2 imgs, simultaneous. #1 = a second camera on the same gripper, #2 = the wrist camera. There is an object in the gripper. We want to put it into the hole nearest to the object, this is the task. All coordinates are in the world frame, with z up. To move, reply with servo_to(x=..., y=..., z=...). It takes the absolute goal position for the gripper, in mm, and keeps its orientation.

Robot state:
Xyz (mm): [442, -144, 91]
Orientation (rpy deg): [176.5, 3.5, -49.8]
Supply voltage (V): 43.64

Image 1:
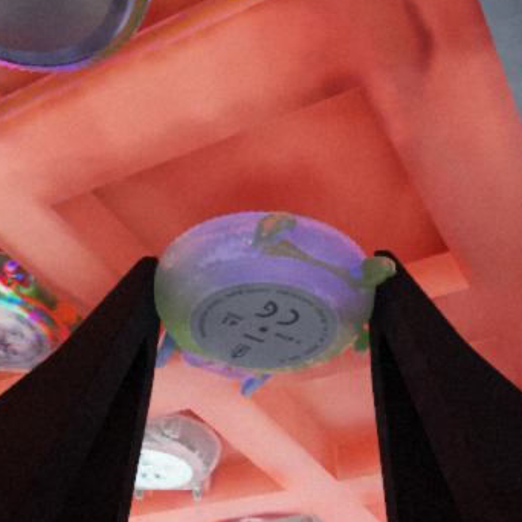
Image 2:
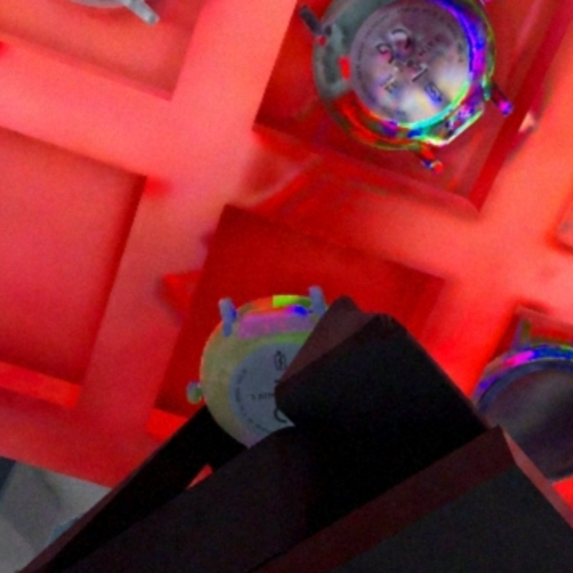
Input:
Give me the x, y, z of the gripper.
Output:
[442, -144, 91]
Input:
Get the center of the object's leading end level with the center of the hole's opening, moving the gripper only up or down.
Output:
servo_to(x=442, y=-144, z=83)
